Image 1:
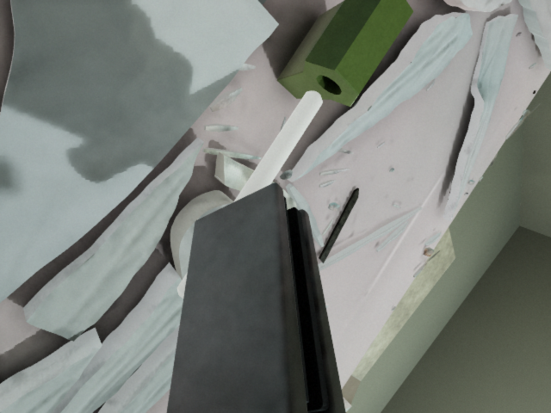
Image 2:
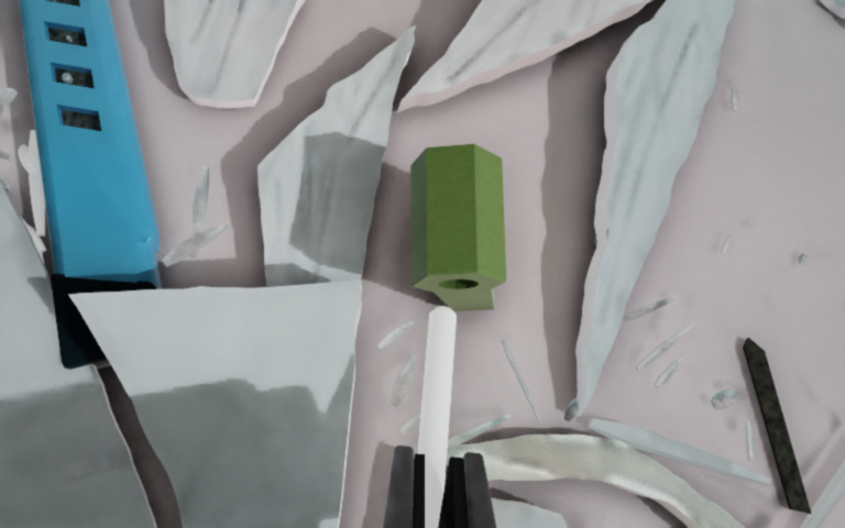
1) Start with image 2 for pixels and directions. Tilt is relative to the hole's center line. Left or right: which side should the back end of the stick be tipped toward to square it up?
Right

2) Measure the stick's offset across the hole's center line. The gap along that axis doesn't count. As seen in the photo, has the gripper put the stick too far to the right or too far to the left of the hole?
It has put it too far to the left.

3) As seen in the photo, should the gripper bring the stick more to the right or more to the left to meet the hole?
It should bring it more to the right.

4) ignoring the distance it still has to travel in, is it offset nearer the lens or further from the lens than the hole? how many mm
nearer the lens, 2.9 mm

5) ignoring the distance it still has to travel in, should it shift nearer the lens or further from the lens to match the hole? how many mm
further from the lens, 2.9 mm

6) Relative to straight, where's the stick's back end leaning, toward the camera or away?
It's leaning toward the camera.
